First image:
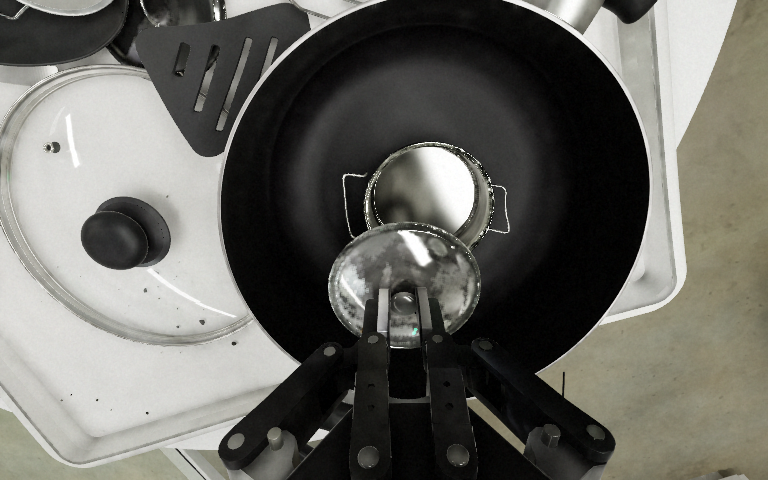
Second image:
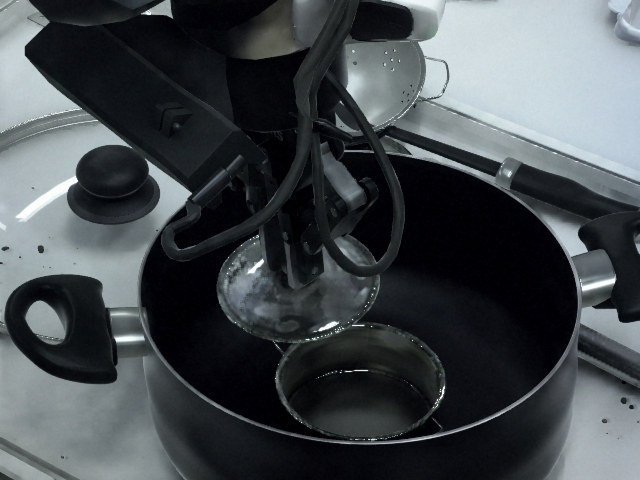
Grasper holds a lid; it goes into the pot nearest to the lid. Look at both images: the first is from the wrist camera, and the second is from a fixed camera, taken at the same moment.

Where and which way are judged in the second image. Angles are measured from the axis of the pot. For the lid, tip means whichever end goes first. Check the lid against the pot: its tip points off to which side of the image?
Right
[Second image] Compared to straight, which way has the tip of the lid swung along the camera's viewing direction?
Away from the camera
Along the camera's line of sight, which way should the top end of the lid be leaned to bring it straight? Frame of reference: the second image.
Away from the camera
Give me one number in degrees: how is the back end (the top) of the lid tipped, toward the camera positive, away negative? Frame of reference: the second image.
+4.4°
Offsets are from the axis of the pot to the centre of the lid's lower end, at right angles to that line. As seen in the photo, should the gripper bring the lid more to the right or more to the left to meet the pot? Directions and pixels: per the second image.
It should bring it more to the right.
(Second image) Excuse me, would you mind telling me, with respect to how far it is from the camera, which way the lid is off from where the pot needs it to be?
Too near the camera
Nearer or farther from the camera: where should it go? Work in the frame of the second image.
farther
